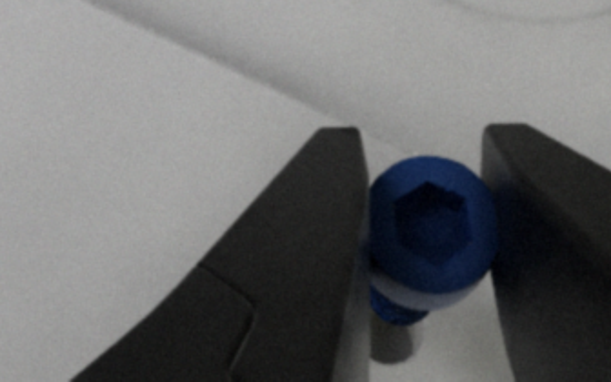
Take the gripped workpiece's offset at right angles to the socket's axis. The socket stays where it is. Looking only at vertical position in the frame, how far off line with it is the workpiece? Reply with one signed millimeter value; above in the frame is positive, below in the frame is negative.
+1 mm
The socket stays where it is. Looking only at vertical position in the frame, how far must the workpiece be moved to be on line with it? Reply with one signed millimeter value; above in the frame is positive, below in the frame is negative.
-1 mm
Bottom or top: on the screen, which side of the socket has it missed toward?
top
